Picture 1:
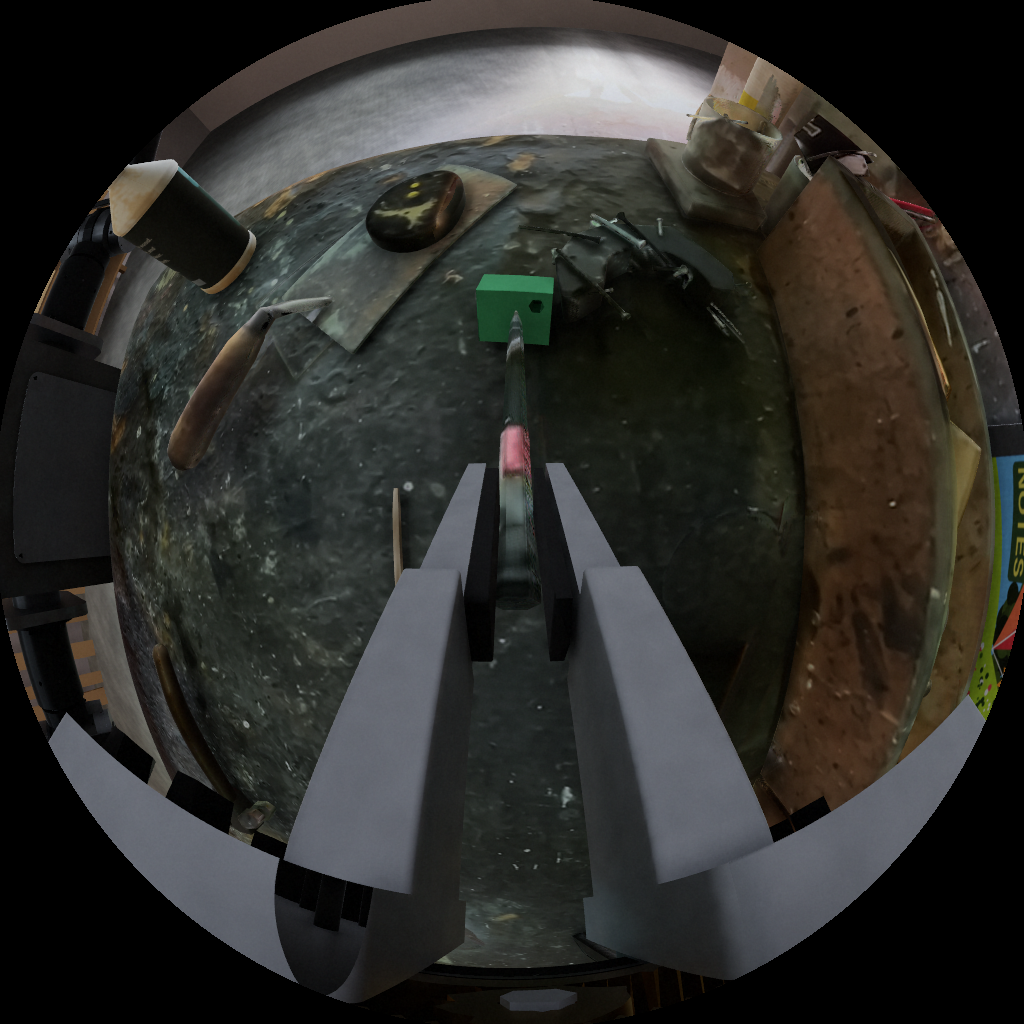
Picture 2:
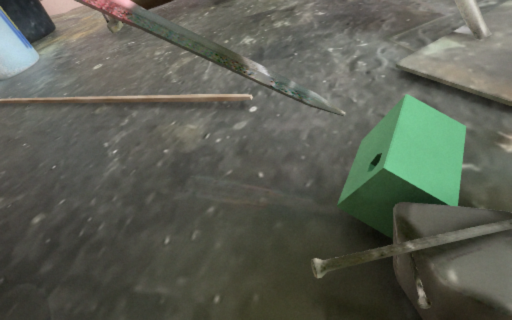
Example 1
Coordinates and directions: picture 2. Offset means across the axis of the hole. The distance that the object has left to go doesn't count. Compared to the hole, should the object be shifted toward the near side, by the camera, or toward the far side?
Toward the near side, 3 mm.
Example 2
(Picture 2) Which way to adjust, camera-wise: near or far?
Near.
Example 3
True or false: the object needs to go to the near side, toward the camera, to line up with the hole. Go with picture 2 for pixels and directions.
True
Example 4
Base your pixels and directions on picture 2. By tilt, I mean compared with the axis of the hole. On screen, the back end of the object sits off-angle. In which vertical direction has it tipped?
Down
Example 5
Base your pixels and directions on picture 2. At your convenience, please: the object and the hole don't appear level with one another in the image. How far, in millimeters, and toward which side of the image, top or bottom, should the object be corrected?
Toward the bottom, 9 mm
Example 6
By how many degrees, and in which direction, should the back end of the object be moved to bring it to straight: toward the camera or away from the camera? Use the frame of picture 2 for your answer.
4.0°, away from the camera
